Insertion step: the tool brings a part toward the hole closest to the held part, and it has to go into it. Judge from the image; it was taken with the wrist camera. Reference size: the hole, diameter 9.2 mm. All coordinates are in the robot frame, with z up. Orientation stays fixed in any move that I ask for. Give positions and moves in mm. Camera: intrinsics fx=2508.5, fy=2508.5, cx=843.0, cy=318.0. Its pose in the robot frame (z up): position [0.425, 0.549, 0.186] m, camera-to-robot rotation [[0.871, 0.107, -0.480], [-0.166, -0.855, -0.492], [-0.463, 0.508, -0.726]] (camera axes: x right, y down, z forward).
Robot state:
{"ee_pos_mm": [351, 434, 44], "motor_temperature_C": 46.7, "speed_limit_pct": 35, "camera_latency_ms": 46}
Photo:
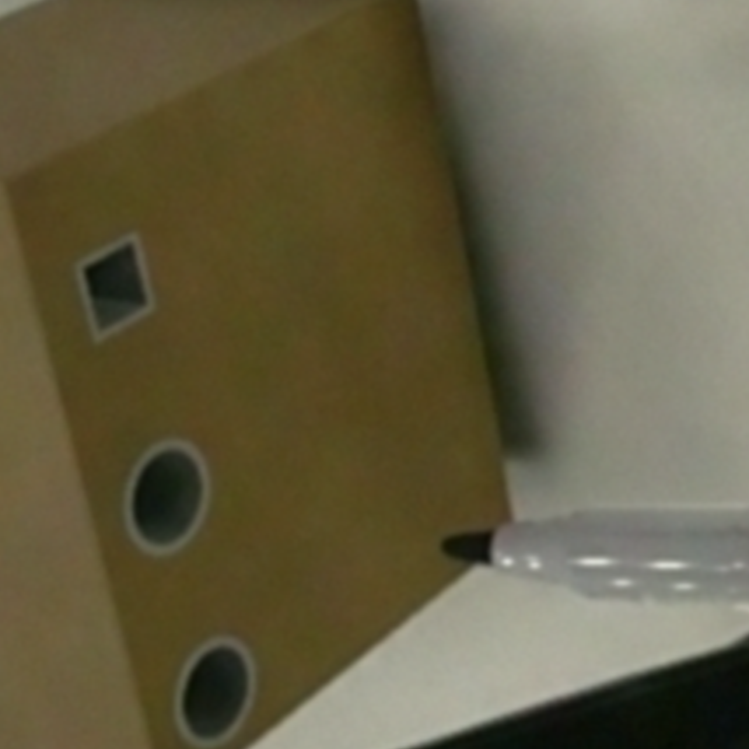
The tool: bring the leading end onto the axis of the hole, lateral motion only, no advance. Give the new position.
[351, 435, 46]
